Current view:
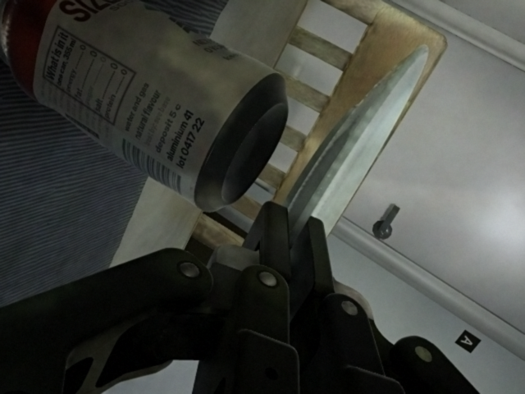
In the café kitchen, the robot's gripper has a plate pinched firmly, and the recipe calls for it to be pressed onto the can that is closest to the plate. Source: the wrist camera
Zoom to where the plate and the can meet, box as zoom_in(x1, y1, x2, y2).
zoom_in(150, 20, 440, 310)
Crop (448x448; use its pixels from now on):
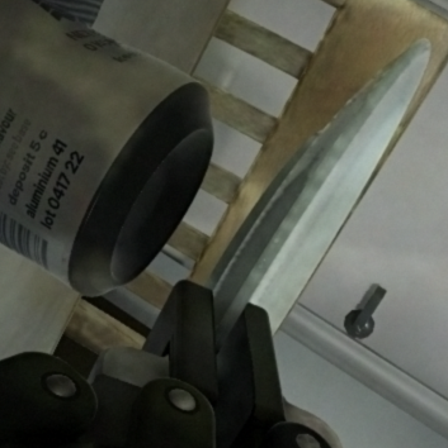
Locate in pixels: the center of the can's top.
(160, 211)
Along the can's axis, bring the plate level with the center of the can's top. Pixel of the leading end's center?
(173, 205)
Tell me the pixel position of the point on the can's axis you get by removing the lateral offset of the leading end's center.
(238, 262)
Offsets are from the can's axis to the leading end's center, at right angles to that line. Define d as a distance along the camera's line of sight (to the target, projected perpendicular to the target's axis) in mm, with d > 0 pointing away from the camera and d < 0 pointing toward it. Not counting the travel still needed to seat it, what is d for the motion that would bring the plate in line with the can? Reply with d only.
-8
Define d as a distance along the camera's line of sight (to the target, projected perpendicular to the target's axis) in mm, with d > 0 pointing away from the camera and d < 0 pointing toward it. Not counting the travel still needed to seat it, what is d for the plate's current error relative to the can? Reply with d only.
8
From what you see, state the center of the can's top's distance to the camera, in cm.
21.4 cm
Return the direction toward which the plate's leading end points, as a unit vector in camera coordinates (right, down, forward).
[-0.82, -0.53, 0.20]
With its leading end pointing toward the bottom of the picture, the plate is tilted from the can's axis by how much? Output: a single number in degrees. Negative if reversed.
1
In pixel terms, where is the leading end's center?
(249, 254)
